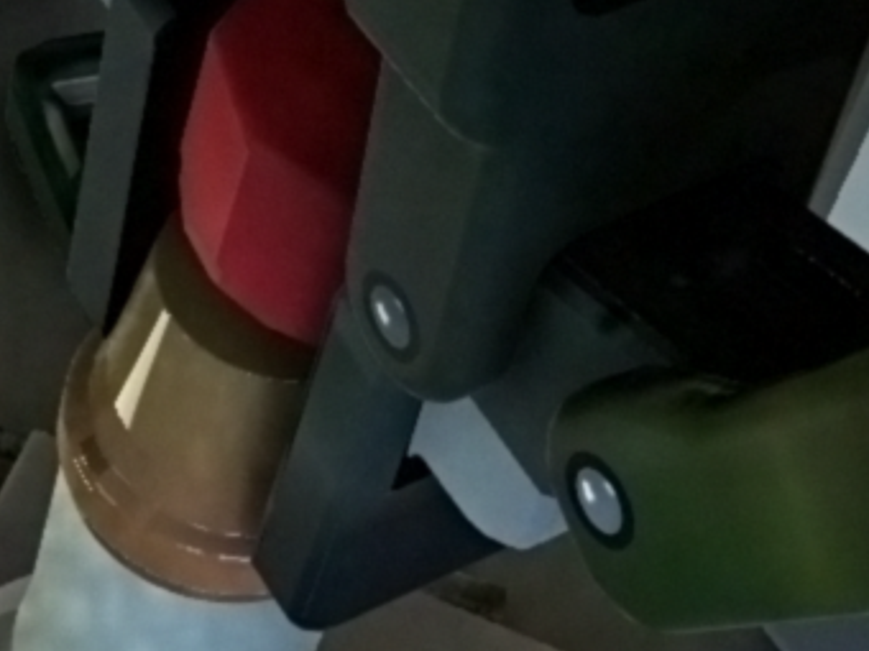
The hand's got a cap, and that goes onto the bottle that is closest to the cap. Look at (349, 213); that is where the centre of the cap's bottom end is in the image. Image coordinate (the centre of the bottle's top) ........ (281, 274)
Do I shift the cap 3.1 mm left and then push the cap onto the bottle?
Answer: Yes. It's already straight, so go ahead.
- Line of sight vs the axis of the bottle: 38°
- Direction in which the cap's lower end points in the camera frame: [-0.21, 0.53, 0.82]
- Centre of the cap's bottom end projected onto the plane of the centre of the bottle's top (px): (325, 284)
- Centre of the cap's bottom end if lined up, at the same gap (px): (304, 202)
